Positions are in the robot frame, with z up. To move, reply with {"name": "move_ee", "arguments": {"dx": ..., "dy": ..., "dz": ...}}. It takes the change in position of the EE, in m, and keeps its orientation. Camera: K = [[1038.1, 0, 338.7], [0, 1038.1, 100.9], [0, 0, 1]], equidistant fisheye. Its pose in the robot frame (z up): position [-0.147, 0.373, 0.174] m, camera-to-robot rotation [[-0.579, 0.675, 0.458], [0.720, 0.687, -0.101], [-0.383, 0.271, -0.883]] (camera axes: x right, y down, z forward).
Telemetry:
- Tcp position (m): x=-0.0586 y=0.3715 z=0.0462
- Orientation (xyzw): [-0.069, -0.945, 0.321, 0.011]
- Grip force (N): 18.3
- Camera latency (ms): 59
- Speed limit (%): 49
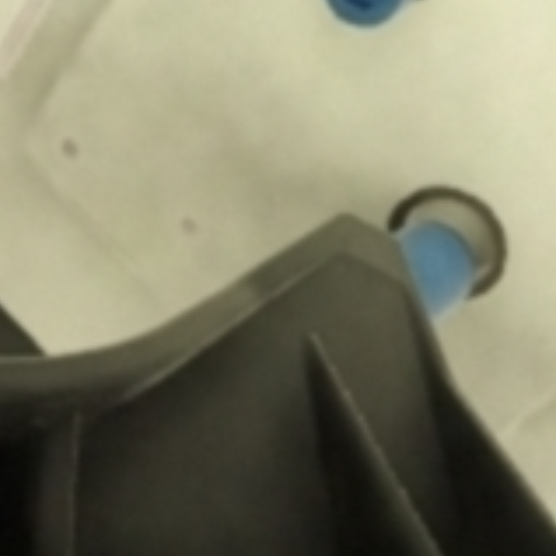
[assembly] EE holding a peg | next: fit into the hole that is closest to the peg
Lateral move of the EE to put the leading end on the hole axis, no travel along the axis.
{"name": "move_ee", "arguments": {"dx": -0.0019, "dy": -0.0004, "dz": 0.0000}}

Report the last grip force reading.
18.3 N
